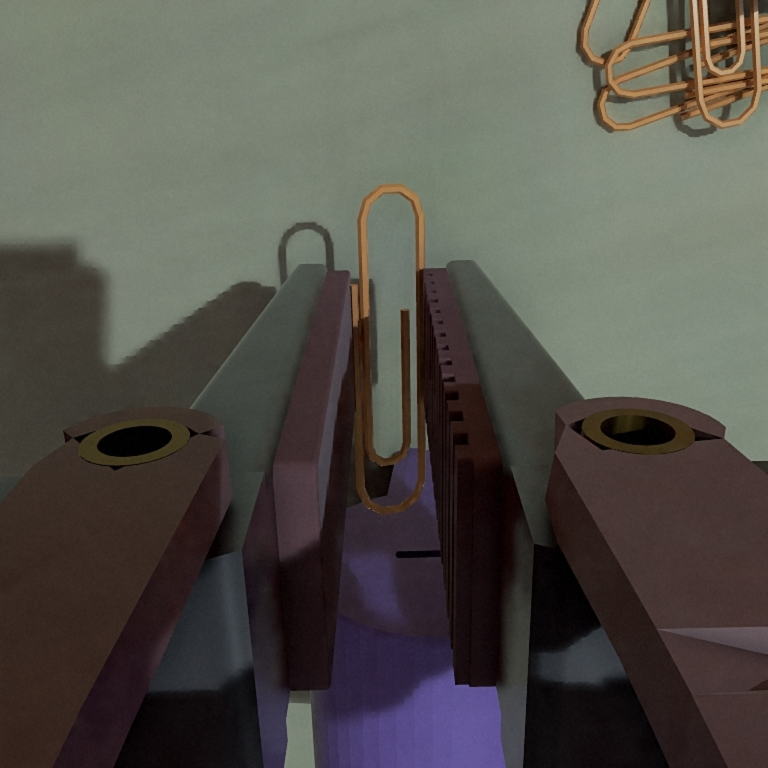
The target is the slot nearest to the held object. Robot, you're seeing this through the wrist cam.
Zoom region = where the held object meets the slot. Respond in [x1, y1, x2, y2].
[180, 160, 610, 590]
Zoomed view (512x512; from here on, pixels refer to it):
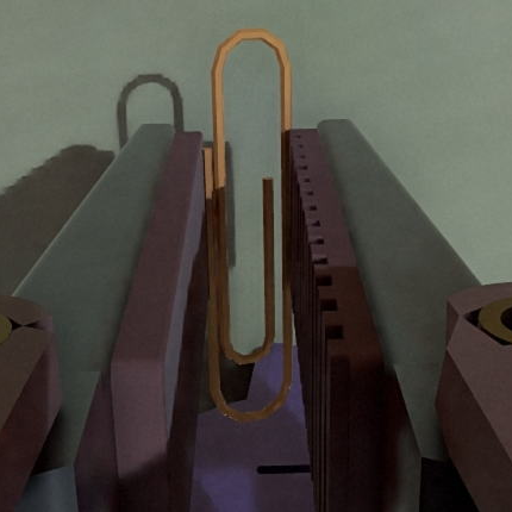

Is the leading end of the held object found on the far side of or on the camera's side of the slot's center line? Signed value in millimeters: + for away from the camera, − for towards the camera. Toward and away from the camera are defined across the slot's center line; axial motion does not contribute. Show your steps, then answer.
Leading end at [252, 420], slot at [299, 468]
Gap along the axis ≈ 8.1 mm
Pushed straight in, it lands at [253, 476]
Its miss has a component of 7.4 px towards the camera
Scale that way ≈ 4.47 px/mm
Offset = 7.4 / 4.47 = 1.7 mm
So: -1.7

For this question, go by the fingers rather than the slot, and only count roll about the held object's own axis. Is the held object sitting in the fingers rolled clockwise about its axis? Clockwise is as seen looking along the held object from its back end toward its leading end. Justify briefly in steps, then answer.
Across its leading end, its midline runs from [224, 425] to [280, 416]
Square in the fingers, that would run from [223, 421] to [282, 419]
So it's rolled about 15° counterclockwise
So: No

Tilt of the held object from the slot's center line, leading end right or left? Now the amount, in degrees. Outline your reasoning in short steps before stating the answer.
Leading end at [252, 420]
30 mm back along its center line: [247, 185]
If it were straight, that would be at [249, 186]
The difference has a component of 1.7 px left
At about 8.95 px/mm, that's 1.7 / 8.95 = 0.2 mm
Its back end leans asin(0.2 / 30) = 0° that way
So: 0°

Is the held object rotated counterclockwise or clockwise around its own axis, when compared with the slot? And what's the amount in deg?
Counterclockwise, 14°

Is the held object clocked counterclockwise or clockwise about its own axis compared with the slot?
Counterclockwise

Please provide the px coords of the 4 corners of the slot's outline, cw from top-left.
[255, 466], [342, 463], [344, 471], [256, 474]

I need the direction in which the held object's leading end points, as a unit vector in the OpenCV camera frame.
[0.02, 0.93, 0.36]

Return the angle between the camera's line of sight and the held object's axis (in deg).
60°

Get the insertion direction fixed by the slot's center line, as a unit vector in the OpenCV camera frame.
[0.02, 0.93, 0.37]
